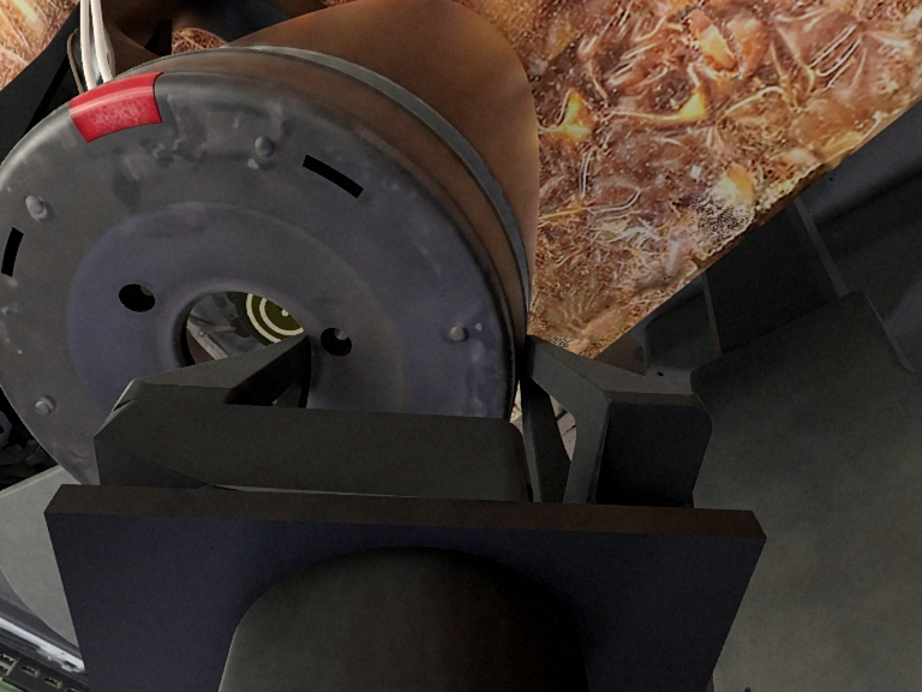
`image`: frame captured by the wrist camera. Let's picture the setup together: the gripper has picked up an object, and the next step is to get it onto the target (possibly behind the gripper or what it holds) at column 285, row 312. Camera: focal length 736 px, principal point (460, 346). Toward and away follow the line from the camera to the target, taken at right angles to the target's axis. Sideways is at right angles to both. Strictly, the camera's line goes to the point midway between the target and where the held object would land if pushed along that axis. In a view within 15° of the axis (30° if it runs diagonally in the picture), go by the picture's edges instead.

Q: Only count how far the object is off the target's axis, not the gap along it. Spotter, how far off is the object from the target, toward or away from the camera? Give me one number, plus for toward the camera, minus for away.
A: +3.0 mm

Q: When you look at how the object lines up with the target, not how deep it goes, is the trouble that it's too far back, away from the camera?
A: No

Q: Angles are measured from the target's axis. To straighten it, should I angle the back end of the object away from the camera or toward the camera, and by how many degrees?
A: Away from the camera, 6 degrees

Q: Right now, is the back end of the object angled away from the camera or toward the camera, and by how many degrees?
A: Toward the camera, 6 degrees

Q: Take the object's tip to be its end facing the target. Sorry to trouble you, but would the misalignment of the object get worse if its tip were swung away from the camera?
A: Yes

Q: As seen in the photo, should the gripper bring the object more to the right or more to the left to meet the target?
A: It should bring it more to the right.

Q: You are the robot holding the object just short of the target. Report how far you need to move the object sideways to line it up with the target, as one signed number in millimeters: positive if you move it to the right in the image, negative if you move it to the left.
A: +1.8 mm
